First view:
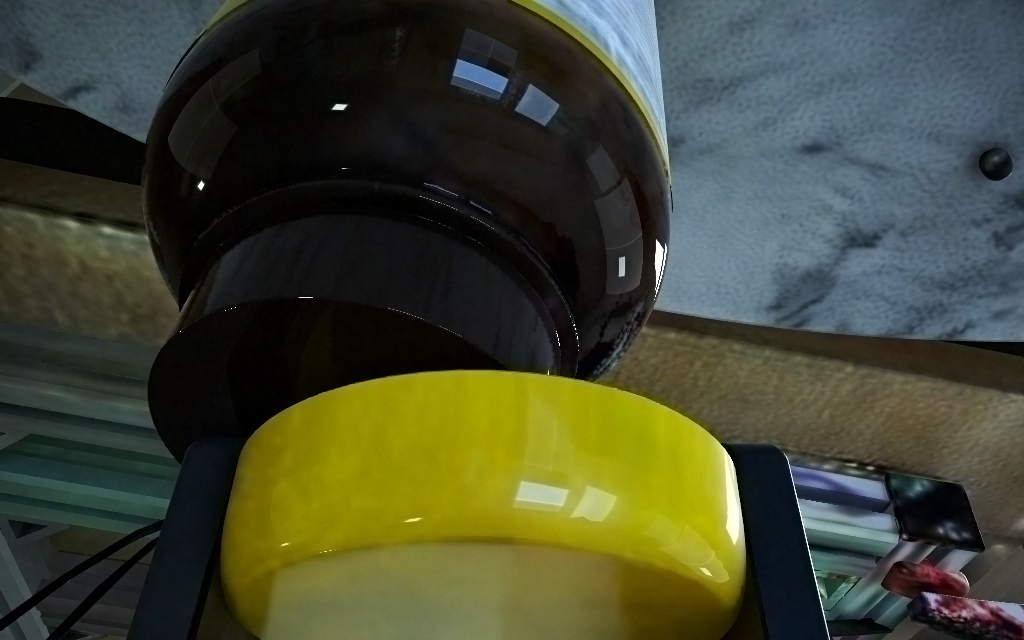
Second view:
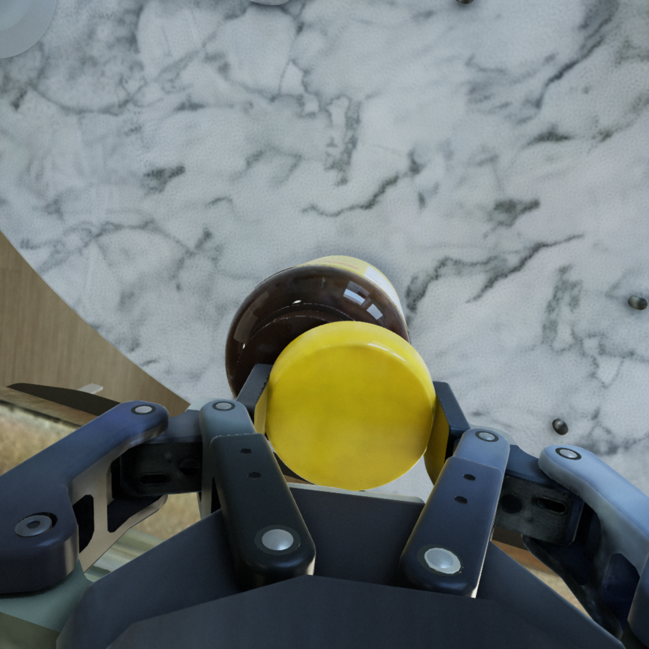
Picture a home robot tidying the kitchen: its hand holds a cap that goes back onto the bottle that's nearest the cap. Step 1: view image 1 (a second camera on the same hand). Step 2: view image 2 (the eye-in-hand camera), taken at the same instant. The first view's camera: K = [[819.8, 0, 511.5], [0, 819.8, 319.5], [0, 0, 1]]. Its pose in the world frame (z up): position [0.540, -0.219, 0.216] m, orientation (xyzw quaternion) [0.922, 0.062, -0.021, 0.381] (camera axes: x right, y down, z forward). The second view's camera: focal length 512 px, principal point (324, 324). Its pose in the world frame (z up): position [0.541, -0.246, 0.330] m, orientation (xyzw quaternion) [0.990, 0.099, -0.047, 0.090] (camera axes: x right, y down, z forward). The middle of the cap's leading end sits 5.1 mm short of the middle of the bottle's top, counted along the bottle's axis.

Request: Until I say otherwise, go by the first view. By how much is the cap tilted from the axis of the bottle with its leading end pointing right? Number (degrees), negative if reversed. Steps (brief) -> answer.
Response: Leading end at (488, 497)
10 mm back along its center line: (485, 583)
If it were straight, that would be at (478, 577)
The difference has a component of 9.0 px right
At about 9.17 px/mm, that's 9.0 / 9.17 = 1.0 mm
Its tail end leans asin(1.0 / 10) = 6° that way, so its leading end points left
So: -6
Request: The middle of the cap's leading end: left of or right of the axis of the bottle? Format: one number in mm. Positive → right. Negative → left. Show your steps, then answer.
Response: Leading end at (488, 497), bottle at (351, 446)
Gap along the axis ≈ 5.1 mm
Pushed straight on, it lands at (492, 462)
Its miss has a component of 140.9 px right
Scale that way ≈ 8.29 px/mm
Offset = 140.9 / 8.29 = 17.0 mm
So: 17.0
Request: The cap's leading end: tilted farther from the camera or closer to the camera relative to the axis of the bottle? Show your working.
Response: If it were straight, the cap would be seen about 57° from end-on
It's seen about 66° from end-on
Its tail end leans 66 - 57 = 9° farther from the camera, so its leading end points closer to the camera
So: closer
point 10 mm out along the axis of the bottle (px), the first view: (332, 518)
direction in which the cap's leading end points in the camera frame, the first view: [0.02, -0.81, 0.59]
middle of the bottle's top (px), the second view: (302, 385)
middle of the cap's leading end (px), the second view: (349, 399)
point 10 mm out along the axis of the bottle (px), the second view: (297, 394)
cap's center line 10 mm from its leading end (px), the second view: (348, 414)
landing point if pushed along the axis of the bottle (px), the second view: (350, 394)
